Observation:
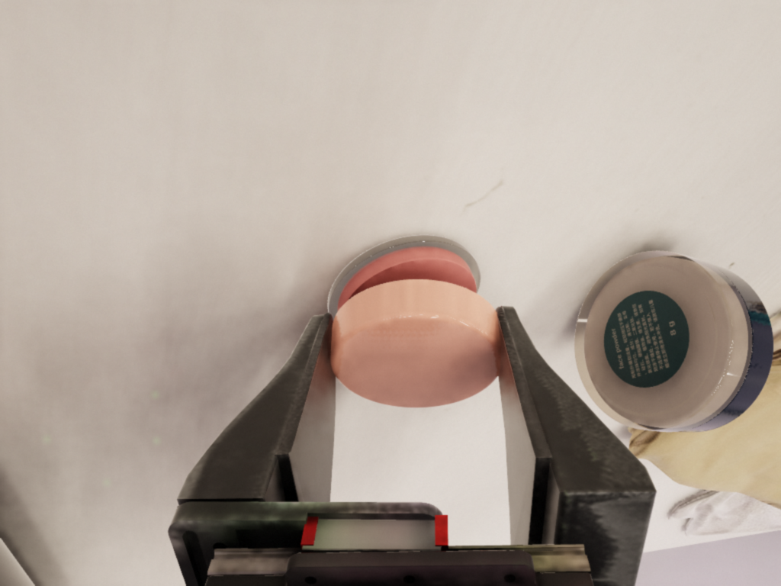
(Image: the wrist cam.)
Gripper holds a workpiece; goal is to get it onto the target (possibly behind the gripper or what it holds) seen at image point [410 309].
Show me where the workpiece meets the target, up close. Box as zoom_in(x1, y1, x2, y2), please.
zoom_in(260, 190, 540, 470)
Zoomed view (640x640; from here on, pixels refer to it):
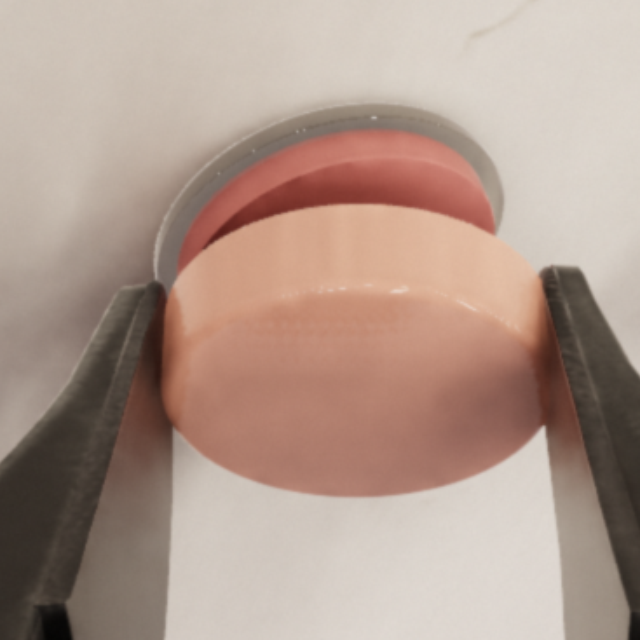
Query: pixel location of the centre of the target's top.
[343, 273]
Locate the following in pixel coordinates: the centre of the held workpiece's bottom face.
[356, 326]
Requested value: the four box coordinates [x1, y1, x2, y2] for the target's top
[184, 157, 497, 373]
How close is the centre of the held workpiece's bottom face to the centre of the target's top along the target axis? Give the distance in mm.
9.7 mm
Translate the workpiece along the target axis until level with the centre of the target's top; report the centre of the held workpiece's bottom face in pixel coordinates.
[339, 276]
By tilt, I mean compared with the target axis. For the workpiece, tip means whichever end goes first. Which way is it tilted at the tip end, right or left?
right
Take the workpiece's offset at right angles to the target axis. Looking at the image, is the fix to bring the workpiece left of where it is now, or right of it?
The fix is to bring it right.
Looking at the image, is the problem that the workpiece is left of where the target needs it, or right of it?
It's left of it.
